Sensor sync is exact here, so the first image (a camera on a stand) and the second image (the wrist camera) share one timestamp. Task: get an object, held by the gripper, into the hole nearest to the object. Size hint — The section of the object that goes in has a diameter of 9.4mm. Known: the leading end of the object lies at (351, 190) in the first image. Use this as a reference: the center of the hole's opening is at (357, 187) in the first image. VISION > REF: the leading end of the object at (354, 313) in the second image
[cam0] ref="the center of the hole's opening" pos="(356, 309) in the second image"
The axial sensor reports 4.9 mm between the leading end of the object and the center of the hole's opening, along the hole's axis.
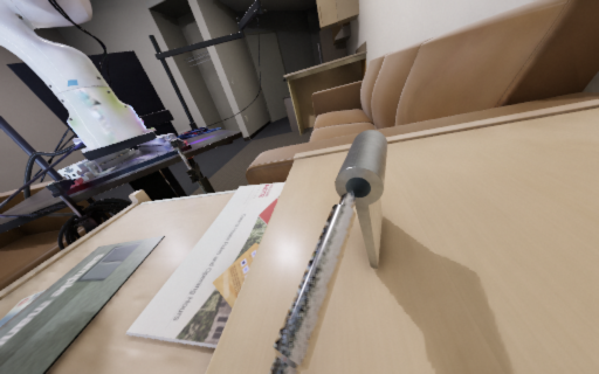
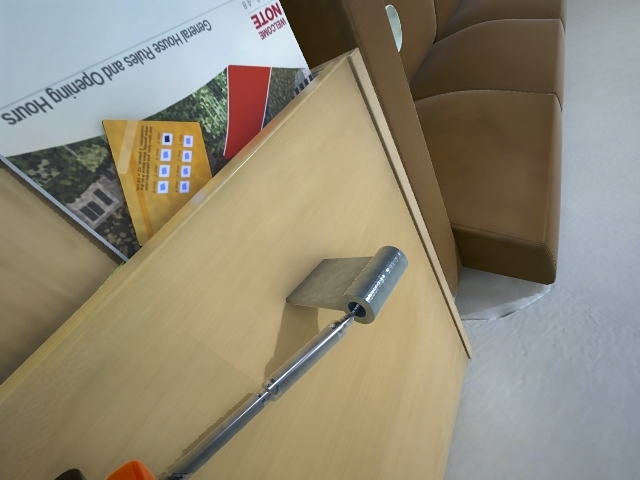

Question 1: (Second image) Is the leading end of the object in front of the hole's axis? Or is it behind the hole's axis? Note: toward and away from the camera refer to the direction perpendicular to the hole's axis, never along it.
In front
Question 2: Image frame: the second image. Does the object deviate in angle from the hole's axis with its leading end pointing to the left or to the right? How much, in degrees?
10° right
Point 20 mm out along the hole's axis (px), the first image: (349, 218)
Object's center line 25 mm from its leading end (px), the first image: (332, 241)
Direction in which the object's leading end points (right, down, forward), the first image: [0.43, -0.68, 0.60]
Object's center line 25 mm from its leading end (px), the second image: (321, 344)
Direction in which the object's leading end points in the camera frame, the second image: [0.69, -0.44, 0.57]
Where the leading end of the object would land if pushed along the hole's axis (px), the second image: (358, 307)
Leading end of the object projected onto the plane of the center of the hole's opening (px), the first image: (353, 184)
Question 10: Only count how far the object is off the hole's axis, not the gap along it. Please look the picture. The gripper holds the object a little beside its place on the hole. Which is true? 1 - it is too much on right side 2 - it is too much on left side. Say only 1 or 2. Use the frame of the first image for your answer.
2
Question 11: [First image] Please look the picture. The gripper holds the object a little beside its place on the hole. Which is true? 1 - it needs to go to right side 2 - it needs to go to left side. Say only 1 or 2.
1
